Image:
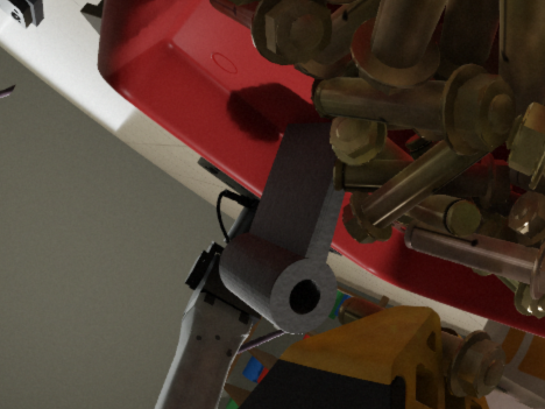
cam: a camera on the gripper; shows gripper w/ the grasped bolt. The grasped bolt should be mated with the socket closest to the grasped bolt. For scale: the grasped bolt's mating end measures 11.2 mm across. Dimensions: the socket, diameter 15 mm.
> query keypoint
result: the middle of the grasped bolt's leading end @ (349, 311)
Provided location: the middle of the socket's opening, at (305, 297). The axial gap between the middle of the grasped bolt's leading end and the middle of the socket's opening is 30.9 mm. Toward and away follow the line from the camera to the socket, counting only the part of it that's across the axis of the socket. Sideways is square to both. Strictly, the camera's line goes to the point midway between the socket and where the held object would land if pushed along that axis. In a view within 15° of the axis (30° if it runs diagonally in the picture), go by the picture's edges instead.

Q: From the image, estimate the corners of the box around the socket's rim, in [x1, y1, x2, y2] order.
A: [289, 279, 320, 314]
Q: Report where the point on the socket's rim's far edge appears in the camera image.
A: (317, 303)
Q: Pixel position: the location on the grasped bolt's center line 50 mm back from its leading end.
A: (465, 362)
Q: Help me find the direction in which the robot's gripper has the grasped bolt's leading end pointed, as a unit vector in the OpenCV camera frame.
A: [-0.63, -0.09, 0.77]
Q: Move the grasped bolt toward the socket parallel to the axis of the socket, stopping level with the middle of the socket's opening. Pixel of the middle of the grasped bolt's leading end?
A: (301, 286)
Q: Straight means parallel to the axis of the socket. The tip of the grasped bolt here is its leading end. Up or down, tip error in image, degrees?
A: Down 2°
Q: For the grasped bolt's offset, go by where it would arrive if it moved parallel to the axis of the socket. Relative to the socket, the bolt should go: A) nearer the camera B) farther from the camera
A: B
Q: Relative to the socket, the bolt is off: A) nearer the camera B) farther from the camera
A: A
